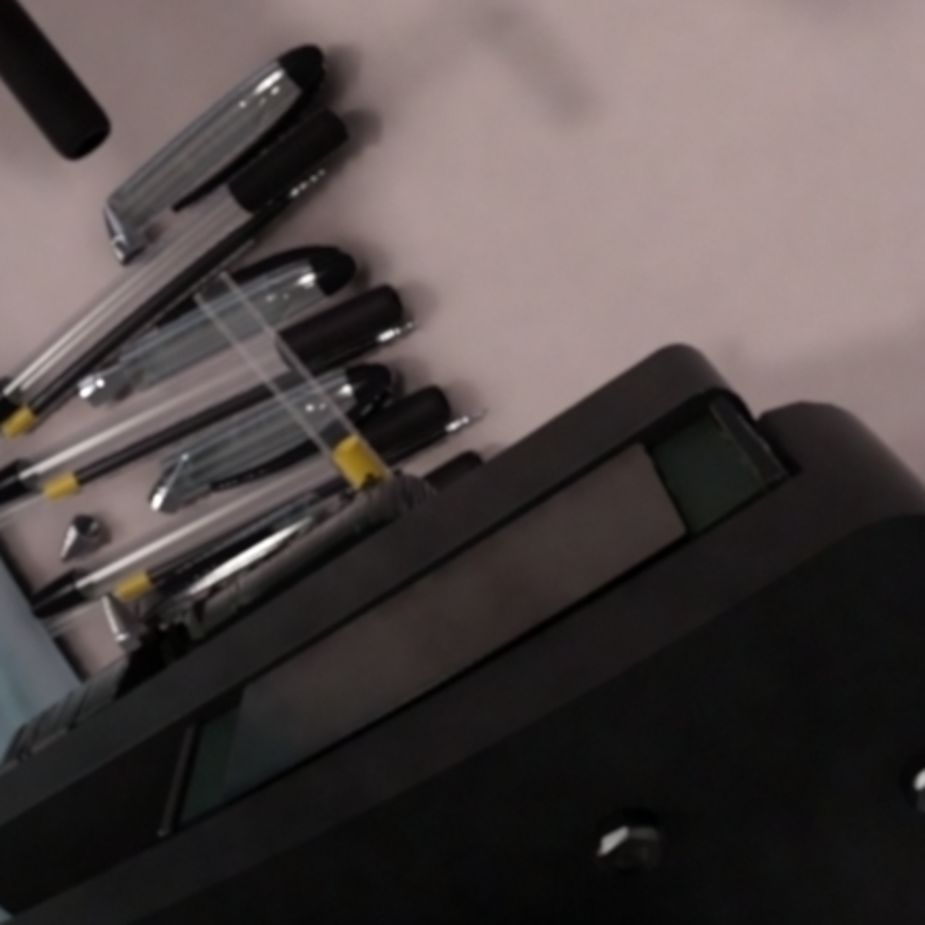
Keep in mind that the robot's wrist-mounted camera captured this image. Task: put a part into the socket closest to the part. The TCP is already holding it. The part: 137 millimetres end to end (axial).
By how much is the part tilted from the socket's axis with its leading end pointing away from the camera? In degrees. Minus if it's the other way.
-12
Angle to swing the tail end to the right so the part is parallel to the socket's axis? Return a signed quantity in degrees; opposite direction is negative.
0
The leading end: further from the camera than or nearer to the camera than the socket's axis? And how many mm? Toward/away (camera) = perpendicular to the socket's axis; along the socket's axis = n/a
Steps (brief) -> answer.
Leading end at [209, 285], socket at [89, 143]
Gap along the axis ≈ 28.9 mm
Pushed straight in, it lands at [86, 136]
Its miss has a component of 6.9 px nearer to the camera
Scale that way ≈ 2.17 px/mm
Offset = 6.9 / 2.17 = 3.2 mm
So: 3.2 mm nearer
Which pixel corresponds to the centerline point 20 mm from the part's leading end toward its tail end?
[298, 391]
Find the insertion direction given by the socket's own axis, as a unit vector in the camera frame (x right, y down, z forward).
[-0.63, -0.76, -0.15]
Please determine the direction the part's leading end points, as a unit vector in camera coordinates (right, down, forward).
[-0.60, -0.72, -0.36]
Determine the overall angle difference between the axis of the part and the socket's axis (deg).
12
